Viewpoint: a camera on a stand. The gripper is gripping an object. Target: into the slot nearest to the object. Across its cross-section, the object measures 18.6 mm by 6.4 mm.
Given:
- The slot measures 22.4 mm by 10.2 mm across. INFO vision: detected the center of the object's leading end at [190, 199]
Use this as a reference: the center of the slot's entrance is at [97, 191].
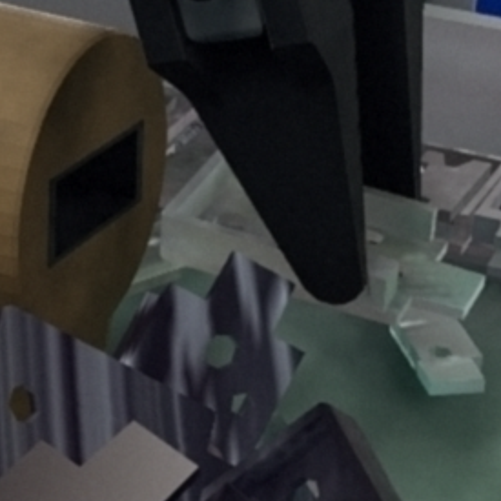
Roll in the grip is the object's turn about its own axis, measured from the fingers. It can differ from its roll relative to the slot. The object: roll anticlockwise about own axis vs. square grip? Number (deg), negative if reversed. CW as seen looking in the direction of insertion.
10

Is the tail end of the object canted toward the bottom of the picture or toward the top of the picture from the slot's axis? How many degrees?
Down, 3 deg

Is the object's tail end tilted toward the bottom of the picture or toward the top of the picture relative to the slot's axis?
Down

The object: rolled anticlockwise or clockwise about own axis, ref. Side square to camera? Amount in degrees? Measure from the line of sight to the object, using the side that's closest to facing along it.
Anticlockwise, 36 deg

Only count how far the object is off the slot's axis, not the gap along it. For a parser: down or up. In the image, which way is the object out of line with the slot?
up

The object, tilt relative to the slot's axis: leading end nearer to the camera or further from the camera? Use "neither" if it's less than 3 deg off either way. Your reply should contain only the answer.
neither

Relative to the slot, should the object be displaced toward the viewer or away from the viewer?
Away from the viewer

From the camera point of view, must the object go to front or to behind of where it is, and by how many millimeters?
To behind, 4 mm

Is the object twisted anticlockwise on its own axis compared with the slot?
Yes

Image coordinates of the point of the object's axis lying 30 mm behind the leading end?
[417, 265]

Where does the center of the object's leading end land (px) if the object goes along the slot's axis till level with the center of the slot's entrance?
[87, 176]

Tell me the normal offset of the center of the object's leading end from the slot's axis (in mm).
4 mm
